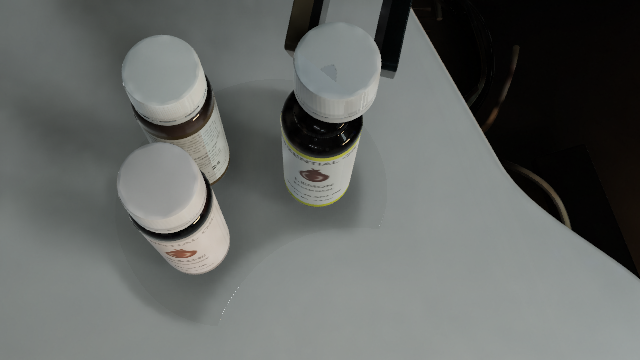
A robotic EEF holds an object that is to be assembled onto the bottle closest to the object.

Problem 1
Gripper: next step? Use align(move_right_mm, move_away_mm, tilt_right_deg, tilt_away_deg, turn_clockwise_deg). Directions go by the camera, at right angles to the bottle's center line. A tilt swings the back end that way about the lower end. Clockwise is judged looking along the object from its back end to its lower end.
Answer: align(-2.7, 0.1, 1, -1, 0)
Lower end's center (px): (335, 84)
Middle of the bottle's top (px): (323, 104)
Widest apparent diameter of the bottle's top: 58 px
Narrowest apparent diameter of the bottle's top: 54 px
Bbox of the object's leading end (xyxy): [293, 46, 377, 123]
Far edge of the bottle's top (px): (325, 77)
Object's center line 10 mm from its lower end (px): (336, 66)
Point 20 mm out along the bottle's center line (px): (325, 74)
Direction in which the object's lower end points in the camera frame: [-0.02, 0.31, 0.95]
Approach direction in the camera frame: [-0.03, 0.28, 0.96]
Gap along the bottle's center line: 14.6 mm
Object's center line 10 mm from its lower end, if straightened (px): (337, 67)
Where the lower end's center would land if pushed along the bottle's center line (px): (332, 105)
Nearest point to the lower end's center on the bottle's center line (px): (324, 83)
